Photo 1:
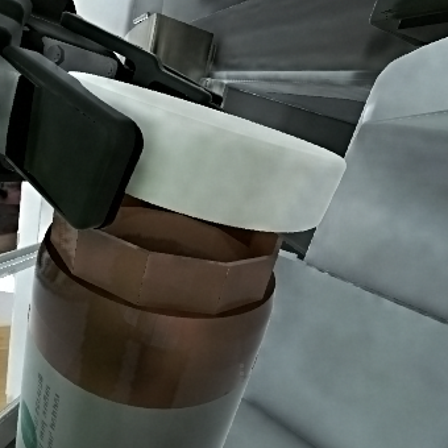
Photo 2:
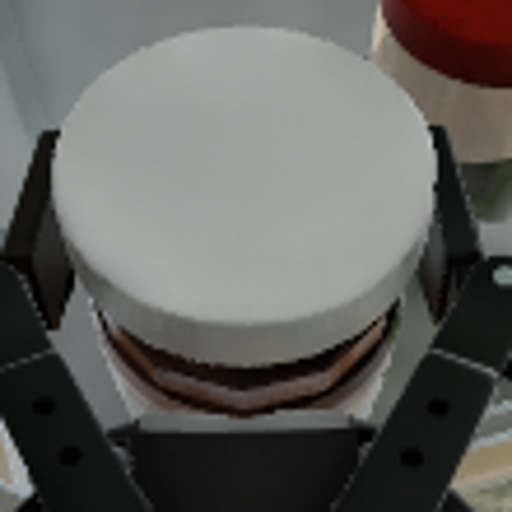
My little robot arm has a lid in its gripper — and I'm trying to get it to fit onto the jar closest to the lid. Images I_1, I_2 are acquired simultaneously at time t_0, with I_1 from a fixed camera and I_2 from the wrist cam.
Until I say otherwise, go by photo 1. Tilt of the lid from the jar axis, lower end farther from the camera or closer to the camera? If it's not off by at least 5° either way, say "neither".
neither
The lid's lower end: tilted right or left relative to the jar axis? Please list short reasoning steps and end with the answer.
Lower end at [191, 168]
10 mm back along its center line: [202, 134]
If it were straight, that would be at [200, 133]
The difference has a component of 2.1 px right
At about 3.63 px/mm, that's 2.1 / 3.63 = 0.6 mm
Its top leans asin(0.6 / 10) = 3° that way, so its lower end points left
Answer: Left
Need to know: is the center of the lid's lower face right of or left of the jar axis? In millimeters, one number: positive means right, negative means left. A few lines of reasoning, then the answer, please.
Lower end at [191, 168], jar at [174, 207]
Gap along the axis ≈ 13.2 mm
Pushed straight on, it lands at [180, 211]
Its miss has a component of 7.1 px right
Scale that way ≈ 3.32 px/mm
Offset = 7.1 / 3.32 = 2.1 mm
Answer: 2.1
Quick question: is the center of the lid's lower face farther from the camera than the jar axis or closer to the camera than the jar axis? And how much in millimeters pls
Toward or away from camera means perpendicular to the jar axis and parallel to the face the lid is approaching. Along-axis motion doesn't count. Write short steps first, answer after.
Photo 1: lower end at [191, 168], jar at [174, 207]
Photo 2: lower end at [245, 202], jar at [245, 244]
Let g be the gap along the axis, d the offset away from photo 1's camera, and s the offset to the right in photo 1
s ≈ 2.1 mm
In photo 1 it looks 12.1 mm out along the axis: 0.95 g + 0.3 d = 12.1
In photo 2 it looks 0.2 mm across the axis (right is positive): -0.86 d - 0.52 s = 0.2
Solving: g = 13.2 mm, d = -1.5 mm
Answer: Closer, 1.5 mm
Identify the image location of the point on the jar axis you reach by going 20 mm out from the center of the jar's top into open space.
[189, 142]
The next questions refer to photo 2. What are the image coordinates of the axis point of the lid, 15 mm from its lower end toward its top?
[244, 155]
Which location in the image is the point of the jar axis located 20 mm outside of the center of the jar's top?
[243, 195]
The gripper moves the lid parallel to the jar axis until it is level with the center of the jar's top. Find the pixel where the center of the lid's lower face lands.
[246, 233]
